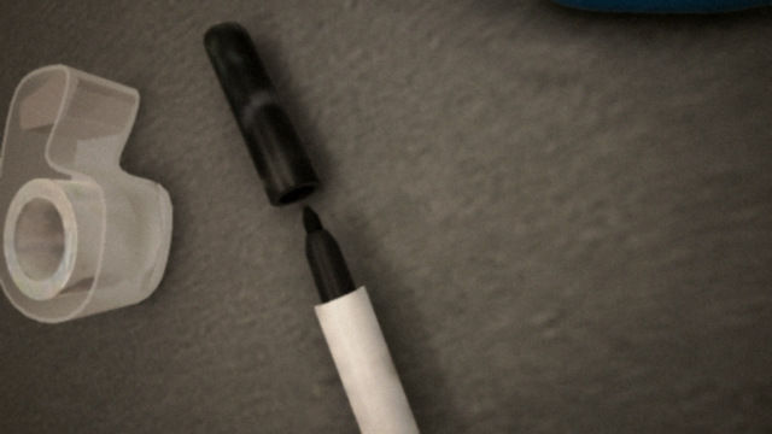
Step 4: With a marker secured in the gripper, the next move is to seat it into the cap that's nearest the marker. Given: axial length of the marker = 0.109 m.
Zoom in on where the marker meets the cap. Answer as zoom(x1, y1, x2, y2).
zoom(230, 100, 470, 340)
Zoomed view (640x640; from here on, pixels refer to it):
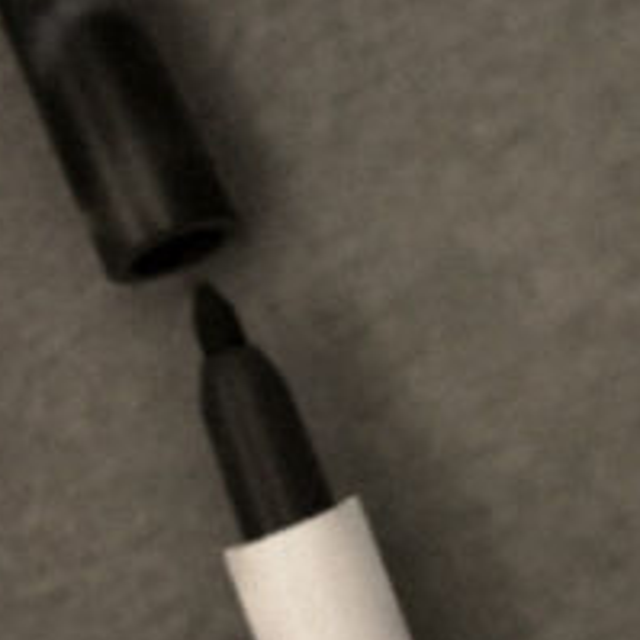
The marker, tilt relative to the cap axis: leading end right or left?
Right
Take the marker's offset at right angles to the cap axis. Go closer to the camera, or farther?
Farther.
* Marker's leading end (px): (201, 285)
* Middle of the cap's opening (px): (178, 252)
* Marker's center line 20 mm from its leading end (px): (281, 492)
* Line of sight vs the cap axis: 73 degrees
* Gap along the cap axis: 6 mm
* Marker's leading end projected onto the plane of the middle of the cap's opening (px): (173, 224)
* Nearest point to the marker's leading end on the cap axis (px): (203, 307)
